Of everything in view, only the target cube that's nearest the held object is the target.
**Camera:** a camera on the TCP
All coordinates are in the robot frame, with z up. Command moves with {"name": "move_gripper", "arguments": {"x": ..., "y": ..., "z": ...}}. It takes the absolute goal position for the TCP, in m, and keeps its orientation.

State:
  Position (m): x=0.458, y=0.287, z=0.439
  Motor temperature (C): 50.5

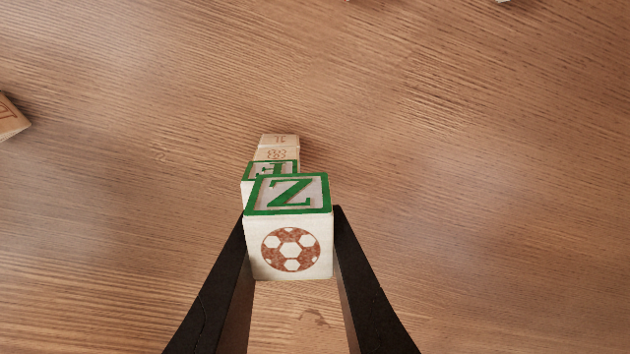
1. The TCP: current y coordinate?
0.287 m
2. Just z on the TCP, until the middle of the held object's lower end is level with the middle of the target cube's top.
{"name": "move_gripper", "arguments": {"x": 0.458, "y": 0.287, "z": 0.417}}
